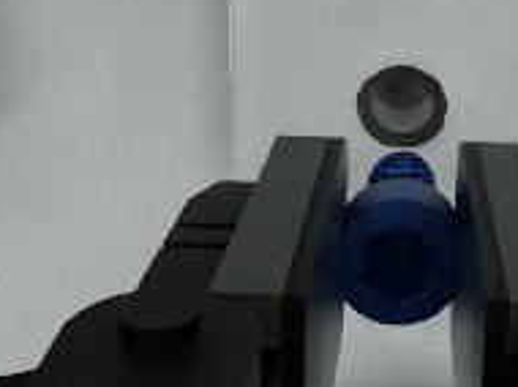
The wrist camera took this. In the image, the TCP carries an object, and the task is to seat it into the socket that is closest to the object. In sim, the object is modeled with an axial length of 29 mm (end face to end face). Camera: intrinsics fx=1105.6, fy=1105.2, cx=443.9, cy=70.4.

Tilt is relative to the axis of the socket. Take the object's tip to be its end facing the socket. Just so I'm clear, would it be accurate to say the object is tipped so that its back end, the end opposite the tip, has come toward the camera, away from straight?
Yes
